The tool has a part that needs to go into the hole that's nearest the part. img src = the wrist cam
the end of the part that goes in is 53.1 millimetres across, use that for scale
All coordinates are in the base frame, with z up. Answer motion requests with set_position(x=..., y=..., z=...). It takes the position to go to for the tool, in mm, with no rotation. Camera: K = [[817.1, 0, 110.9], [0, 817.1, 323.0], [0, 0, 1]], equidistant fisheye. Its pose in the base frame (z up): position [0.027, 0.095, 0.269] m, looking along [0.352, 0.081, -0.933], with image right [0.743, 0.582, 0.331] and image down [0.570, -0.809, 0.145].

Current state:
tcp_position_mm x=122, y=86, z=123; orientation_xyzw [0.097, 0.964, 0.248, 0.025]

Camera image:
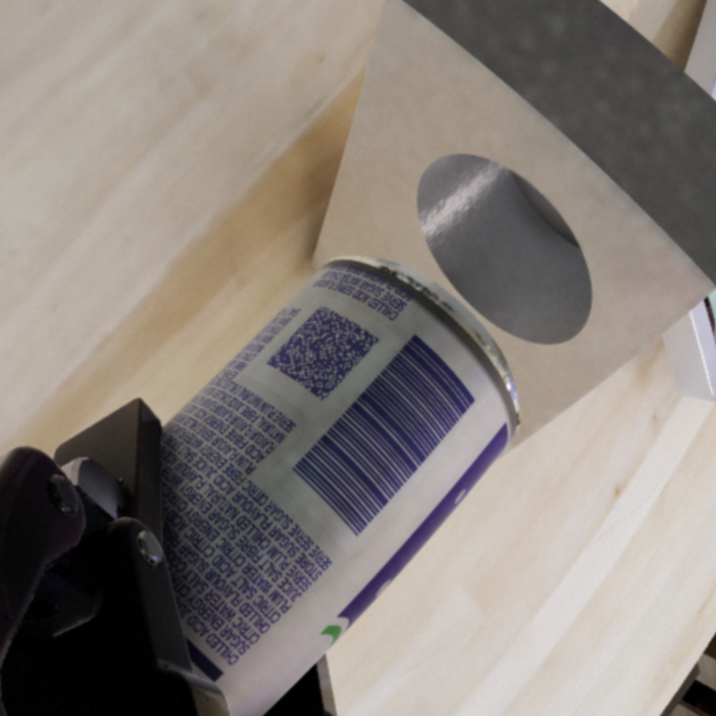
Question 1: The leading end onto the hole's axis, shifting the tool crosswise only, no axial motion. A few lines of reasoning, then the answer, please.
Now at x=122, y=86, z=123
Move by x=4, y=-1, z=-12
x: 122 + 4 = 126
y: 86 - 1 = 85
z: 123 - 12 = 111
=> set_position(x=126, y=85, z=111)

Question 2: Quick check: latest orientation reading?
[0.097, 0.964, 0.248, 0.025]
